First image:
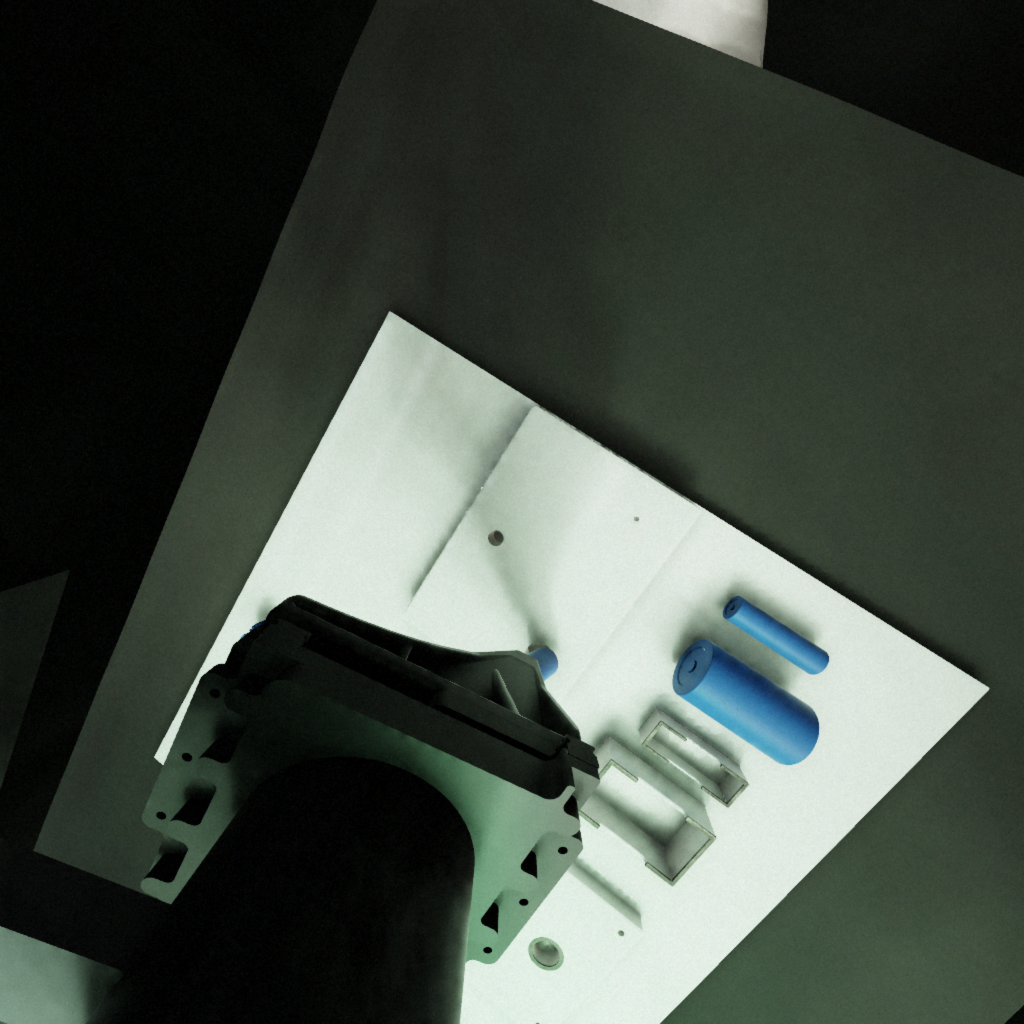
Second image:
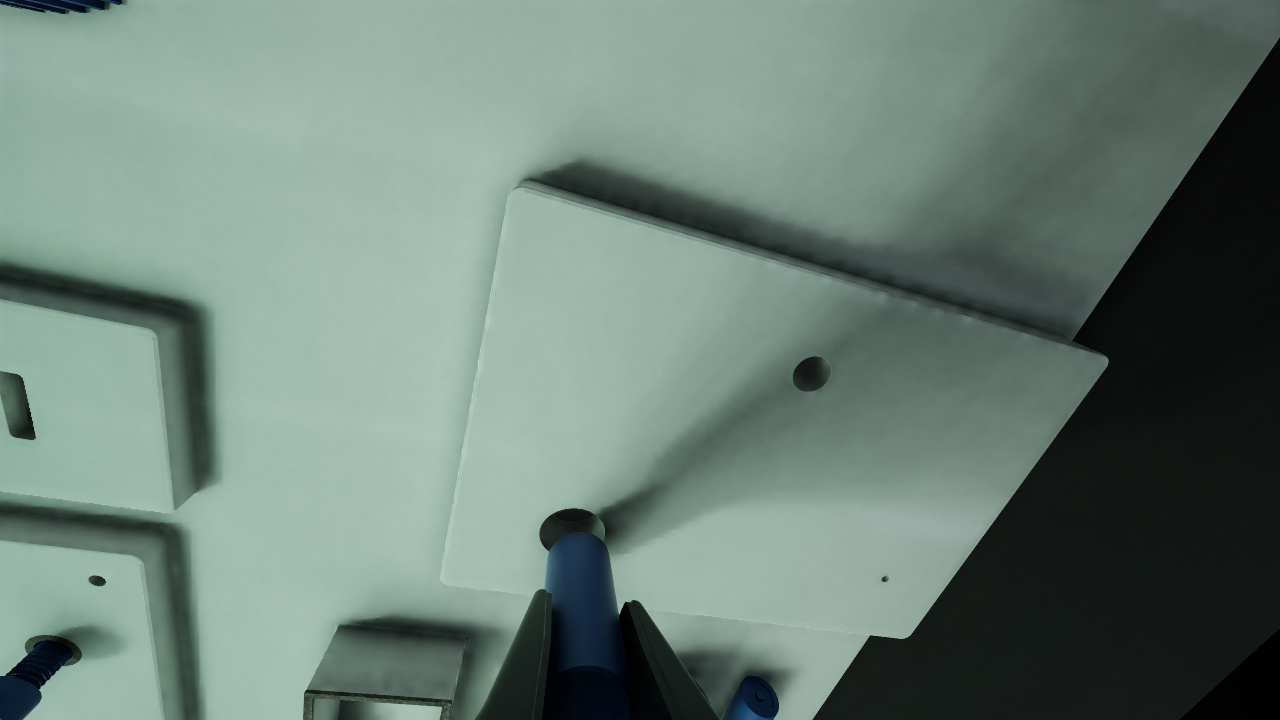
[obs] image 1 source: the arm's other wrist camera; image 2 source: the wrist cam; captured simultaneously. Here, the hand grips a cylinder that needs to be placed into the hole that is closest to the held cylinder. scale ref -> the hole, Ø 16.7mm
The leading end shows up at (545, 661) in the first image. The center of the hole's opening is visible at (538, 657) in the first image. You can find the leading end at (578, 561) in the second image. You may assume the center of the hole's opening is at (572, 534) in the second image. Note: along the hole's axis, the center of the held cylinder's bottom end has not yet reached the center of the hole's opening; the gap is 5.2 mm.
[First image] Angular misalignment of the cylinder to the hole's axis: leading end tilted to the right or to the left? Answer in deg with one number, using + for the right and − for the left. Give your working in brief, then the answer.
Leading end at (545, 661)
10 mm back along its center line: (537, 666)
If it were straight, that would be at (543, 670)
The difference has a component of 6.3 px to the left
At about 1.89 px/mm, that's 6.3 / 1.89 = 3.3 mm
Its tail end leans asin(3.3 / 10) = 19° that way, so its leading end points to the right
=> +19
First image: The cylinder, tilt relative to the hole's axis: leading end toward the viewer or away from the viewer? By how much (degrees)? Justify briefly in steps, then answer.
Leading end at (545, 661)
10 mm back along its center line: (537, 666)
If it were straight, that would be at (543, 670)
The difference has a component of 1.1 px toward the viewer
At about 1.77 px/mm, that's 1.1 / 1.77 = 0.6 mm
Its tail end leans asin(0.6 / 10) = 3° that way, so its leading end points away from the viewer
=> 3 deg away
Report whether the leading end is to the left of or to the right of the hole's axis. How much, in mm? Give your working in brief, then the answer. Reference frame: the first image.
Leading end at (545, 661), hole at (538, 657)
Gap along the axis ≈ 5.2 mm
Pushed straight in, it lands at (546, 657)
Its miss has a component of 7.6 px to the right
Scale that way ≈ 1.76 px/mm
Offset = 7.6 / 1.76 = 4.3 mm
=> 4.3 mm right
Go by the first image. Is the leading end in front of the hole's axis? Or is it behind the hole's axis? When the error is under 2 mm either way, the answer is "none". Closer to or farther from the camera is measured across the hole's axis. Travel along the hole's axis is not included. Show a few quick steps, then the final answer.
The first image: leading end at (545, 661), hole at (538, 657)
The second image: leading end at (578, 561), hole at (572, 534)
Let g be the gap along the axis, d the offset away from the first image's camera, and s the offset to the right in the first image
s ≈ 4.3 mm
In the first image it looks 1.1 mm out along the axis: 0.43 g + 0.9 d - 0.02 s = 1.1
In the second image it looks 6.5 mm out along the axis: 0.7 g + 0.1 d + 0.71 s = 6.5
Solving: g = 5.1 mm, d = -1.1 mm
=> none
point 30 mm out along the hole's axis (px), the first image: (531, 683)
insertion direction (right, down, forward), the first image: [0.19, -0.07, 0.98]
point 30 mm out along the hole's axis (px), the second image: (568, 641)
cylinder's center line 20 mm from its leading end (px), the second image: (579, 606)
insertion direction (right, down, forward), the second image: [-0.10, -0.42, 0.90]
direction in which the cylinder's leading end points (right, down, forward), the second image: [-0.14, -0.08, 0.99]
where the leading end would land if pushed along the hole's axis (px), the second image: (578, 545)
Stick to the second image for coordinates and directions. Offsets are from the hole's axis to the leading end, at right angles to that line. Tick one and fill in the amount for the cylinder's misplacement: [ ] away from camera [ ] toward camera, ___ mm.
Away from camera, 4.1 mm
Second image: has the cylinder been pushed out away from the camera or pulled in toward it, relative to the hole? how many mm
pushed out away from the camera, 4.1 mm
